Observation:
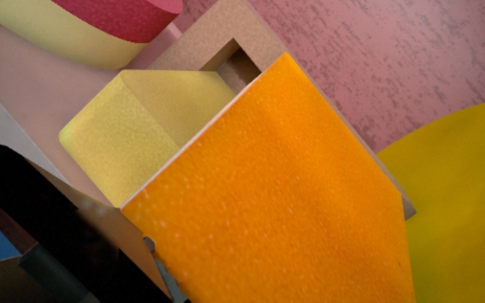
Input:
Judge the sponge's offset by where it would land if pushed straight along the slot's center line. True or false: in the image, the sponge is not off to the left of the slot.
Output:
True

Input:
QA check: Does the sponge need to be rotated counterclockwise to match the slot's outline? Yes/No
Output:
Yes

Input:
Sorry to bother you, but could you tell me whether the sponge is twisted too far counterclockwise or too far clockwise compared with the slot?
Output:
Clockwise

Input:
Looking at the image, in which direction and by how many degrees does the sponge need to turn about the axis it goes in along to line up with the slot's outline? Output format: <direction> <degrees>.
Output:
counterclockwise 2

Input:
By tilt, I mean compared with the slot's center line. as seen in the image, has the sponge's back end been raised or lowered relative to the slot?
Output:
it's been lowered.

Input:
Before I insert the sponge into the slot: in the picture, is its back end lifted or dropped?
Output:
Dropped

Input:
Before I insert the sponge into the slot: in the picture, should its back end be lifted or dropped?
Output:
Lifted

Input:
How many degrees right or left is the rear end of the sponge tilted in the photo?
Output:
6° left.

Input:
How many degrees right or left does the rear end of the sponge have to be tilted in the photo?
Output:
6° right.

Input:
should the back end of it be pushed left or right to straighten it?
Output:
right

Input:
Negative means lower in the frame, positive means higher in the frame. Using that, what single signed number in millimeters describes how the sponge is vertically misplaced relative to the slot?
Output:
-6.2 mm

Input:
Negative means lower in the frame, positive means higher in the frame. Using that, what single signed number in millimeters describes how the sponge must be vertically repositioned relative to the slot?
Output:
+6.2 mm
